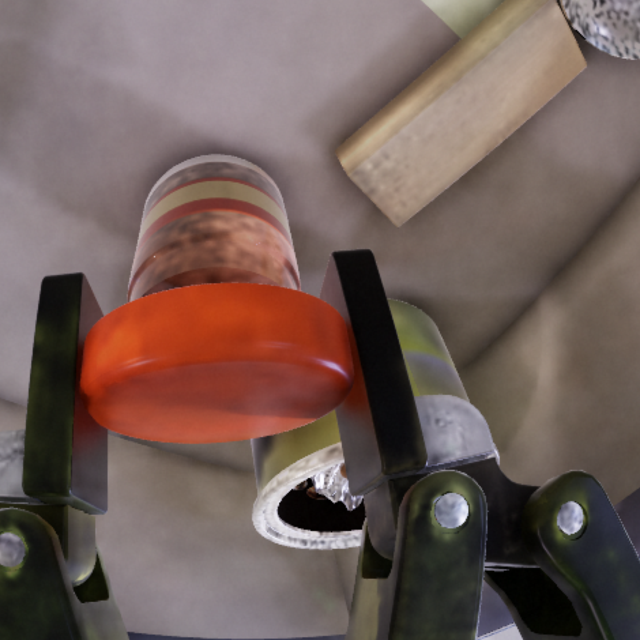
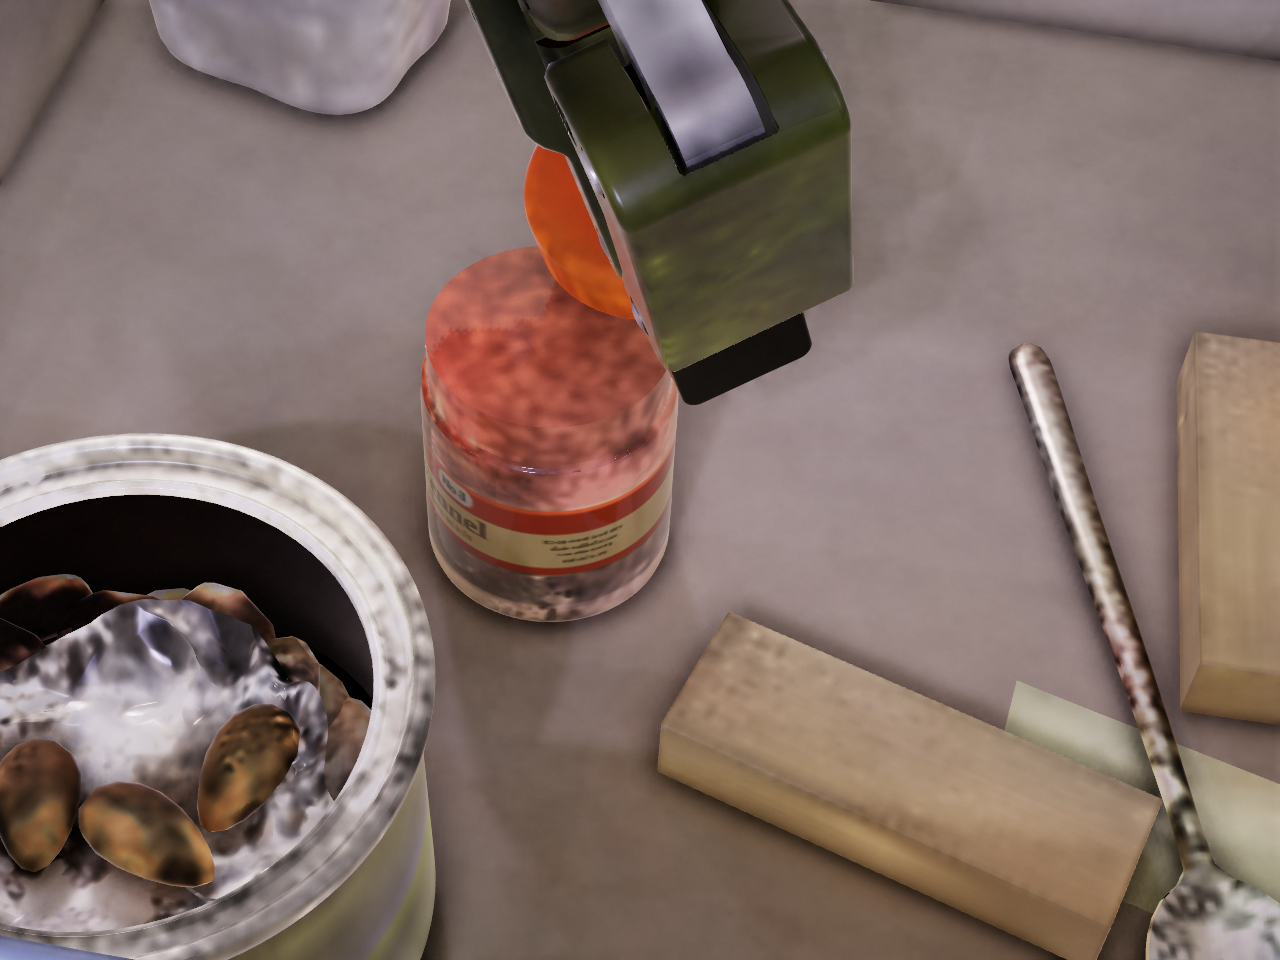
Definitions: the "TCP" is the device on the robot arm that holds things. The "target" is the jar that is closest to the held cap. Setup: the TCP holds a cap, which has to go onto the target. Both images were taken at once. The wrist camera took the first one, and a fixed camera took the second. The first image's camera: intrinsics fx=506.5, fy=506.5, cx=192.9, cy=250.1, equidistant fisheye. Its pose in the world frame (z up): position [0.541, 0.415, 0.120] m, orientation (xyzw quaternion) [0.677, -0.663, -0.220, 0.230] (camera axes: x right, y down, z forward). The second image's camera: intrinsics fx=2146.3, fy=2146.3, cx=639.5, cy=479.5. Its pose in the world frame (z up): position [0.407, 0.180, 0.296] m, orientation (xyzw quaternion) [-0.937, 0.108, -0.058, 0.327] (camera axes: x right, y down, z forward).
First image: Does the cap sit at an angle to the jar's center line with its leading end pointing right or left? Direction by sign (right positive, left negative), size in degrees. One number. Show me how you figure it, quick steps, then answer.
Leading end at (215, 351)
10 mm back along its center line: (219, 409)
If it were straight, that would be at (217, 400)
The difference has a component of 1.3 px right
At about 6.53 px/mm, that's 1.3 / 6.53 = 0.2 mm
Its rear end leans asin(0.2 / 10) = 1° that way, so its leading end points left
Answer: -1
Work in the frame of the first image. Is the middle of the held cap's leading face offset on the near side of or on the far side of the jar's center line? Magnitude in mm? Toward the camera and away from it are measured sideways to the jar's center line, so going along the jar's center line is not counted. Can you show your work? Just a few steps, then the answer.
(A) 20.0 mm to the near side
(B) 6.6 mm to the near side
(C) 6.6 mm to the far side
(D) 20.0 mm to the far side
The first image: leading end at (215, 351), jar at (214, 336)
The second image: leading end at (674, 208), jar at (550, 332)
Let g be the gap along the axis, d the offset away from the first image's camera, and s the offset to the right in the first image
s ≈ 0.1 mm
In the first image it looks 2.6 mm out along the axis: 0.73 g + 0.68 d = 2.6
In the second image it looks 19.0 mm across the axis (right is positive): -0.95 d + 0.3 s = 19.0
Solving: g = 22.2 mm, d = -20.0 mm
Answer: A
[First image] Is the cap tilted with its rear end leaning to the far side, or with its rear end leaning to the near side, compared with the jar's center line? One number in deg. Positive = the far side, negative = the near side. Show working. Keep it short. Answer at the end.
Leading end at (215, 351)
10 mm back along its center line: (219, 409)
If it were straight, that would be at (217, 400)
The difference has a component of 10.7 px to the far side
At about 3.71 px/mm, that's 10.7 / 3.71 = 2.9 mm
Its rear end leans asin(2.9 / 10) = 17° that way, so its leading end points to the near side
Answer: 17
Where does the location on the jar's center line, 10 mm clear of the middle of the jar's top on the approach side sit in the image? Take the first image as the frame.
(215, 371)
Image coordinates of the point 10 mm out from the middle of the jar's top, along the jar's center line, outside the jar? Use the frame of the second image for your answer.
(550, 289)
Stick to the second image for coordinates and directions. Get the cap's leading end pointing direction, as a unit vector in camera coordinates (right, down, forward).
[0.23, 0.52, 0.82]
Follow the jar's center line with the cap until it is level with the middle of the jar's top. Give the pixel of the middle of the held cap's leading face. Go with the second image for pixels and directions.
(667, 307)
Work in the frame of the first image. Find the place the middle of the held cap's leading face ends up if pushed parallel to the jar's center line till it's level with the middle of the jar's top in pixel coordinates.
(211, 267)
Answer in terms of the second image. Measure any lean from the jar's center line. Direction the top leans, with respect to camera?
Toward the camera.
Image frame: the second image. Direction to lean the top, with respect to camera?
Away from the camera.
